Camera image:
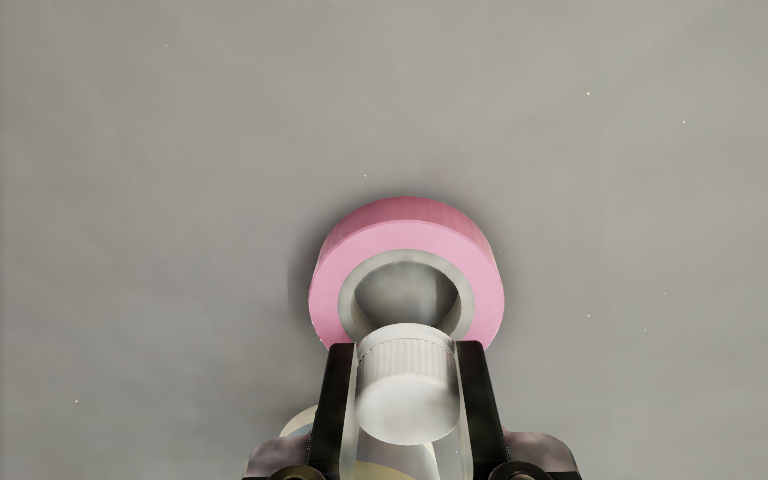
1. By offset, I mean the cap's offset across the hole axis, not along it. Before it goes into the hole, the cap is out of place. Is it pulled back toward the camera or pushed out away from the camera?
Pushed out
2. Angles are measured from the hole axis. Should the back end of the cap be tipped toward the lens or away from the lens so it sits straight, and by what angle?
Toward the lens, 8°
